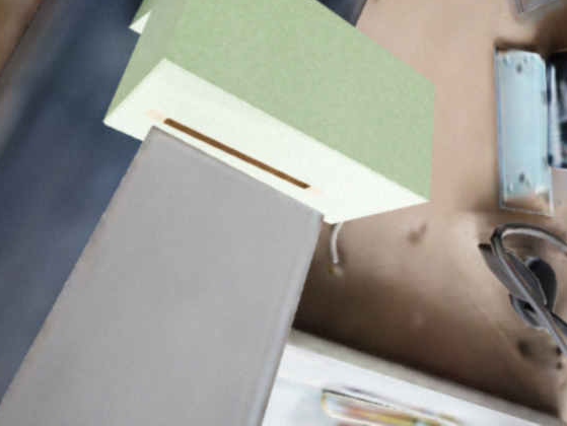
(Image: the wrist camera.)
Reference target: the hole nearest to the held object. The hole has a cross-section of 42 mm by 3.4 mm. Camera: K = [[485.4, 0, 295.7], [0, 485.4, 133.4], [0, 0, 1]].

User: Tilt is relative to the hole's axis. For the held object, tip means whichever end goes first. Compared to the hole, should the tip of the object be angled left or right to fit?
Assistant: Left.

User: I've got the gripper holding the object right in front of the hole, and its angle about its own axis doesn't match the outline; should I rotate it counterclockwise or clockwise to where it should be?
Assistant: Rotate it 11.5° clockwise.

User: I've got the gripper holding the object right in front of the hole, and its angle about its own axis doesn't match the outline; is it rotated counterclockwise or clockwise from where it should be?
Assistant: It's rotated 11.5° counterclockwise from where it should be.

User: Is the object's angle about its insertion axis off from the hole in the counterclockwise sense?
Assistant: Yes.

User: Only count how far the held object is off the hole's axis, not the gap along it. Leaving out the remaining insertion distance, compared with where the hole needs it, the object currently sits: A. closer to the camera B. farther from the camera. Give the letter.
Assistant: A

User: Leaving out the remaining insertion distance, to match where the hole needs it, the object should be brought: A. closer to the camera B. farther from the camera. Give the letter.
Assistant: B

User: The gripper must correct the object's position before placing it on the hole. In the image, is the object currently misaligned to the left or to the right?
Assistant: To the right
